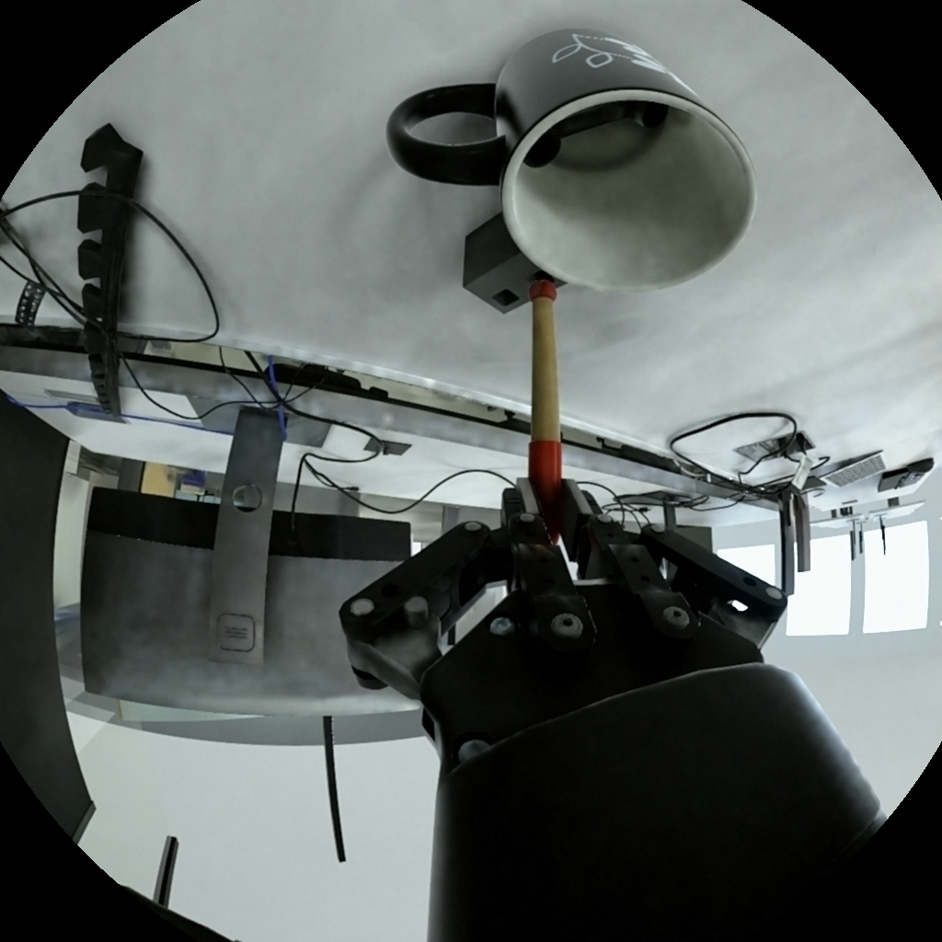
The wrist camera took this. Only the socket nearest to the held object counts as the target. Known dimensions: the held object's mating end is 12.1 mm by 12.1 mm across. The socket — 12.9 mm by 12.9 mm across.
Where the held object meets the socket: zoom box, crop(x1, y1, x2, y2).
crop(470, 230, 620, 380)
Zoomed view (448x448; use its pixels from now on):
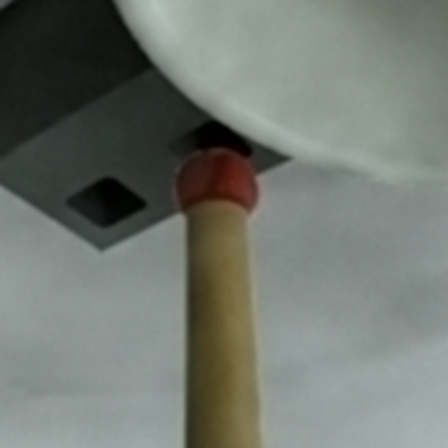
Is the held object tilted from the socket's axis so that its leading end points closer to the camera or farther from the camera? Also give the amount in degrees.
closer, 7°
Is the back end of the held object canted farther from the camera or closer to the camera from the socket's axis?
farther
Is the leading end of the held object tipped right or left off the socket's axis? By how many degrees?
right, 2°
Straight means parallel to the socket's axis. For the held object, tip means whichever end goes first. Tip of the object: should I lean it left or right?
Left.
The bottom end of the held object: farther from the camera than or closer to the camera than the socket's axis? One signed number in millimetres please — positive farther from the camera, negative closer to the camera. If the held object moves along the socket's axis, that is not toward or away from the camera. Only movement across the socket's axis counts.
-7.5
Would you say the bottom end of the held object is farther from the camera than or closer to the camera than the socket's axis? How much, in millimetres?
closer, 7.5 mm
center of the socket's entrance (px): [210, 148]
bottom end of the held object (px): [215, 160]
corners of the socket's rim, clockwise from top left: [162, 145], [217, 116], [257, 152], [203, 179]
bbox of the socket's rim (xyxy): [162, 116, 257, 179]
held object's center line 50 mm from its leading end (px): [223, 415]
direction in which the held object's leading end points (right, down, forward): [0.04, -0.99, 0.10]
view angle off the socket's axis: 47°
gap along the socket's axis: 10.0 mm
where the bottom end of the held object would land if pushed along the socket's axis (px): [211, 122]
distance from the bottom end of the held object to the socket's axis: 7.5 mm
